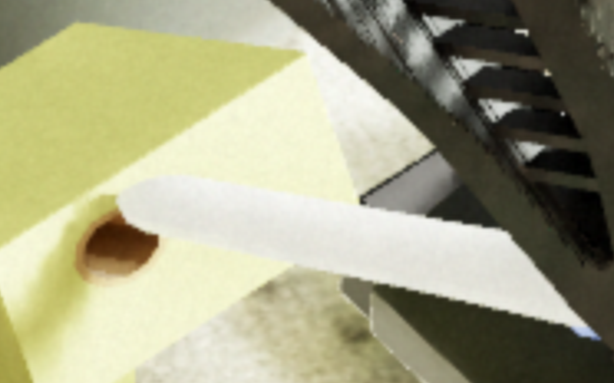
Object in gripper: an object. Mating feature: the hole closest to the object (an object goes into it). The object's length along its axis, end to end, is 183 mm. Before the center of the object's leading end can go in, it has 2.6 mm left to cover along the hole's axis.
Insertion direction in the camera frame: [-0.57, -0.06, 0.82]
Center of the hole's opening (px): (121, 246)

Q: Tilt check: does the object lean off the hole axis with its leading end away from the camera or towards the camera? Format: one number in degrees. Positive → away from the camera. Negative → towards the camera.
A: -1

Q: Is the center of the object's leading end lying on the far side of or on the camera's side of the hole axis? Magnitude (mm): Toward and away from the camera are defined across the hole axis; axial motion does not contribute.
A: Camera's side, 1.9 mm

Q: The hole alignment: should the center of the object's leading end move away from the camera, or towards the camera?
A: Away
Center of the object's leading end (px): (130, 197)
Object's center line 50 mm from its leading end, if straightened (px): (417, 242)

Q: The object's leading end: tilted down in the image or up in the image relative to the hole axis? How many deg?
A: Up, 1 deg
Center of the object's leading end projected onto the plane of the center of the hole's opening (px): (116, 194)
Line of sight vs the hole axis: 38 deg
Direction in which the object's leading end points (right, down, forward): [-0.58, -0.08, 0.81]
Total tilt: 1 deg
